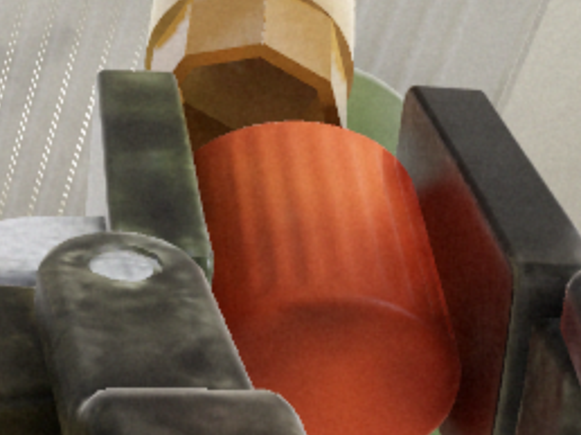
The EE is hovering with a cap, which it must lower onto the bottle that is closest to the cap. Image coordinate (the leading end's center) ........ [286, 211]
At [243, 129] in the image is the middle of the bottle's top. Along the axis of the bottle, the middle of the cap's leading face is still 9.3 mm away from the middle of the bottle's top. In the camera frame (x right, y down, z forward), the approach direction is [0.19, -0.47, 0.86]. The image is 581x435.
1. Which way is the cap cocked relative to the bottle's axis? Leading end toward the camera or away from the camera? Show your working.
If it were straight, the cap would be seen about 36° from end-on
It's seen about 47° from end-on
Its back end leans 47 - 36 = 11° away from the camera, so its leading end points toward the camera
Answer: toward
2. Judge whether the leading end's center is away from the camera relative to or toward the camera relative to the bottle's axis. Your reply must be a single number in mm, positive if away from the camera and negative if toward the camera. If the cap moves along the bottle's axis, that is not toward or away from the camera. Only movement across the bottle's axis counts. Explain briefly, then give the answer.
Leading end at [286, 211], bottle at [243, 129]
Gap along the axis ≈ 9.3 mm
Pushed straight on, it lands at [289, 152]
Its miss has a component of 20.1 px away from the camera
Scale that way ≈ 8.93 px/mm
Offset = 20.1 / 8.93 = 2.3 mm
Answer: 2.3
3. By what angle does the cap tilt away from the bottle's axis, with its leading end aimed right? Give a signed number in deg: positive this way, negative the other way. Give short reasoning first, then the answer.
Leading end at [286, 211]
20 mm back along its center line: [317, 393]
If it were straight, that would be at [280, 359]
The difference has a component of 40.0 px right
At about 12.76 px/mm, that's 40.0 / 12.76 = 3.1 mm
Its back end leans asin(3.1 / 20) = 9° that way, so its leading end points left
Answer: -9
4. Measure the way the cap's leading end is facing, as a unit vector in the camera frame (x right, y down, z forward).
[0.02, -0.62, 0.78]
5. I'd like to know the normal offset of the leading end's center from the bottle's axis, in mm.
4.9 mm
